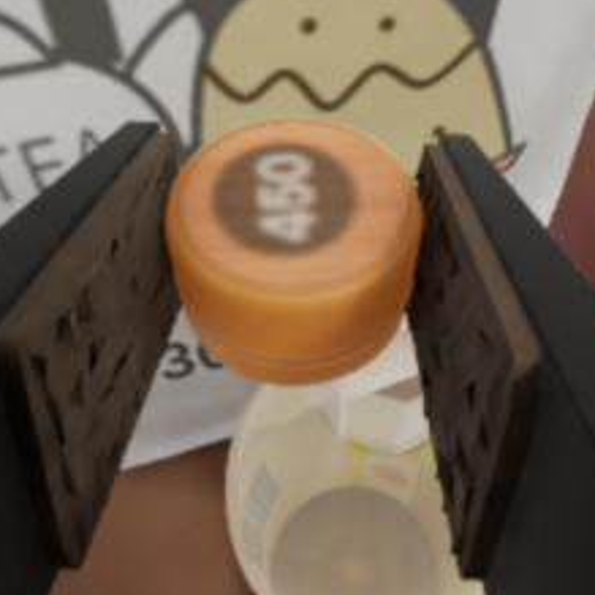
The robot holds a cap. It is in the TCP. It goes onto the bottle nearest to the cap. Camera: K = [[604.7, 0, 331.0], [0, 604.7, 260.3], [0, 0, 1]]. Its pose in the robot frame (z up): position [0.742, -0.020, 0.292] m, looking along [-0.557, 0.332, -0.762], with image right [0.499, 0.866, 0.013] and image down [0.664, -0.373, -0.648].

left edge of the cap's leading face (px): (185, 276)
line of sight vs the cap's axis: 34 deg

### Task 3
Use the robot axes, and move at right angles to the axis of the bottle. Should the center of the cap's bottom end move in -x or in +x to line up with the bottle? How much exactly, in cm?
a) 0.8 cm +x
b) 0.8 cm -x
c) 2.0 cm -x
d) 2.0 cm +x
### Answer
a
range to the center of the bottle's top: 9.6 cm
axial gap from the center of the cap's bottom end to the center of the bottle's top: 1.1 cm
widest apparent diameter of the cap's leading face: 223 px
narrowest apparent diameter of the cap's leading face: 185 px
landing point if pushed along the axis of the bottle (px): (298, 329)

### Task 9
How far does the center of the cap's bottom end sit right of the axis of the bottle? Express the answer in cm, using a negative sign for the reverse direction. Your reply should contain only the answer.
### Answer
-1.5

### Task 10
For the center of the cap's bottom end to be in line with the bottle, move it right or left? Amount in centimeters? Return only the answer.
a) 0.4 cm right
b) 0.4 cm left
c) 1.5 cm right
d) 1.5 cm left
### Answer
c

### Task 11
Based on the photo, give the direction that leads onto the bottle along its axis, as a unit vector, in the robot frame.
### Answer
[0.00, 0.00, -1.00]
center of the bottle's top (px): (393, 334)
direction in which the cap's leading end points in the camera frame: [-0.04, 0.59, 0.80]
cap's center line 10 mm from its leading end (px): (295, 241)

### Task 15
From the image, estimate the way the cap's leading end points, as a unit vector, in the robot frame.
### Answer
[-0.07, 0.01, -1.00]

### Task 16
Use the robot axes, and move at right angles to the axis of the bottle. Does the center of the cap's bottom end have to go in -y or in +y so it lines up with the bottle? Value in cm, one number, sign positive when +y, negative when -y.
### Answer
1.2
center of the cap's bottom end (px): (296, 284)
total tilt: 4 deg
